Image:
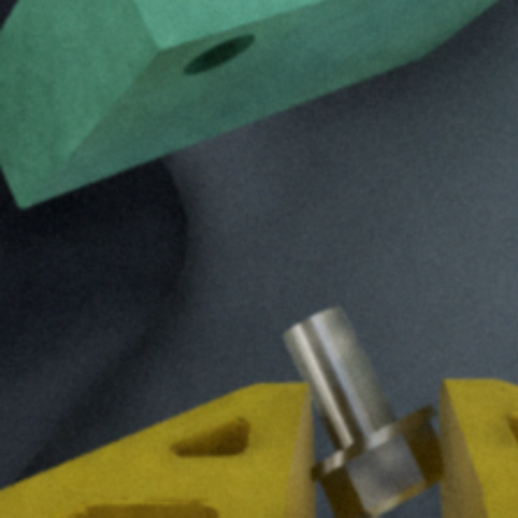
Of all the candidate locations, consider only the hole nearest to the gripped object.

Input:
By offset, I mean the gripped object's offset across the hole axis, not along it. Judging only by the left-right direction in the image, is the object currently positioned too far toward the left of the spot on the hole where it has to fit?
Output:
Yes
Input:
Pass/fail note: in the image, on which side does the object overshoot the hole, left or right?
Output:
Left
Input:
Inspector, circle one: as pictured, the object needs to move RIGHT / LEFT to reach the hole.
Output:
Right
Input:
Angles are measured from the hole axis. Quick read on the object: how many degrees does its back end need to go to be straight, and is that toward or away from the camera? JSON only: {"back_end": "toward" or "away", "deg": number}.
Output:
{"back_end": "away", "deg": 8}
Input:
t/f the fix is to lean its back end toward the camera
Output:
false
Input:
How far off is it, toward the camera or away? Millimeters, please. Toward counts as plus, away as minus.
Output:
+3.1 mm
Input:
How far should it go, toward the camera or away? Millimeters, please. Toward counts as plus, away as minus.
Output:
-3.1 mm
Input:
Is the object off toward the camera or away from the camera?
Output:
toward the camera
